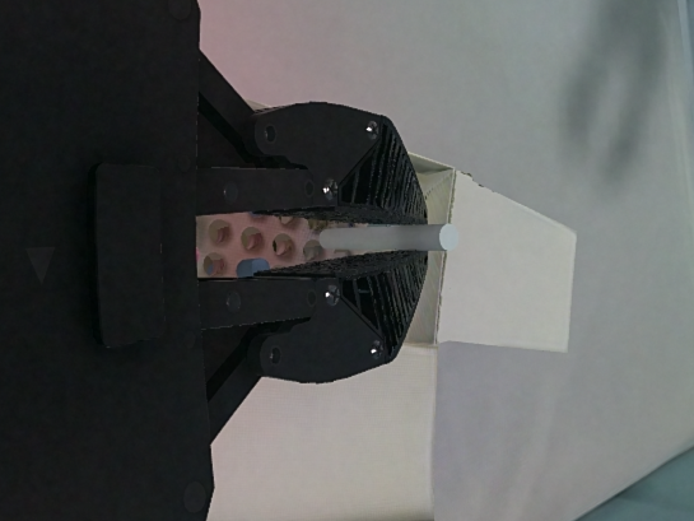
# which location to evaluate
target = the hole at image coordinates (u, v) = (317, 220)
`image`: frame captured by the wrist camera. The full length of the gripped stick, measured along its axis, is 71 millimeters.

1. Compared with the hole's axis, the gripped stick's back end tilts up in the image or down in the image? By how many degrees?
down, 5 degrees
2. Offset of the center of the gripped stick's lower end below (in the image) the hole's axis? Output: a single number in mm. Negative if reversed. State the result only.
7.9
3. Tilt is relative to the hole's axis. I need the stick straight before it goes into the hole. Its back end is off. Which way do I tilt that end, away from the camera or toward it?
Toward the camera.
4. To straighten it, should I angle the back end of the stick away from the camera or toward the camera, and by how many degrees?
Toward the camera, 9 degrees
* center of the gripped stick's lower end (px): (326, 238)
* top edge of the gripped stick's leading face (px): (325, 228)
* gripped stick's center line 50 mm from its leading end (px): (406, 237)
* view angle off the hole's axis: 24 degrees
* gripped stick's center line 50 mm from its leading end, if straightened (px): (387, 229)
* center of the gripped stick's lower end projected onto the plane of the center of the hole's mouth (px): (319, 239)
